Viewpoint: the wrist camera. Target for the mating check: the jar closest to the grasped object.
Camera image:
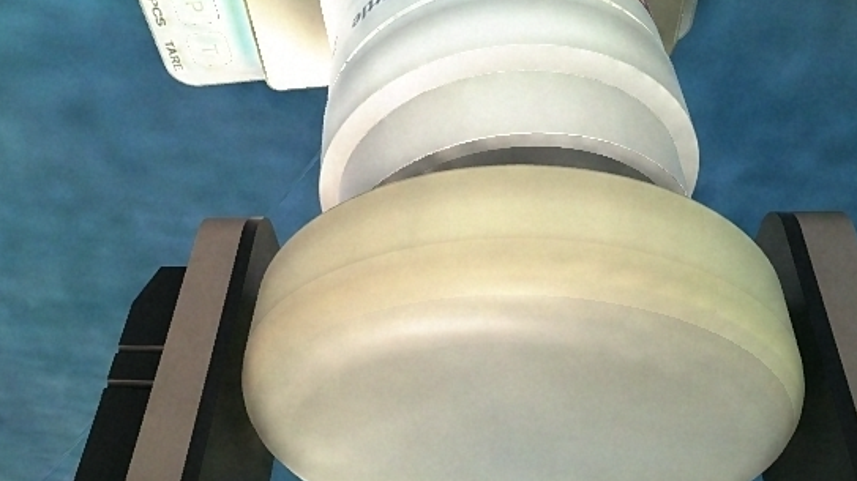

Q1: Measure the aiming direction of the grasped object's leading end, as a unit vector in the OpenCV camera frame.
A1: [0.08, -0.80, 0.60]

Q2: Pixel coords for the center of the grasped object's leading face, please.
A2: (509, 336)

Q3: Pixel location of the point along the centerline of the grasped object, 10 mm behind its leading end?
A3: (510, 419)

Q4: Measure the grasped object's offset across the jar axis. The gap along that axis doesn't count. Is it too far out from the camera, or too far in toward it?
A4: Too far in toward the camera, 4.9 mm.

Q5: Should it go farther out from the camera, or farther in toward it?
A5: Farther out from the camera, 4.9 mm.

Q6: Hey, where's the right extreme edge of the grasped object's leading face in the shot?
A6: (778, 328)

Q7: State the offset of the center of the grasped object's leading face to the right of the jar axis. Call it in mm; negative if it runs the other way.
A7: -1.4

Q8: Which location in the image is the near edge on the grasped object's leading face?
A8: (487, 162)

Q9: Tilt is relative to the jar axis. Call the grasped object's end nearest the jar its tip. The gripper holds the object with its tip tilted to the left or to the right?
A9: The tip is tilted to the right.

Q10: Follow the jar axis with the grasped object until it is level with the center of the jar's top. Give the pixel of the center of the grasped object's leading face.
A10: (498, 239)

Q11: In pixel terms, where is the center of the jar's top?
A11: (513, 262)
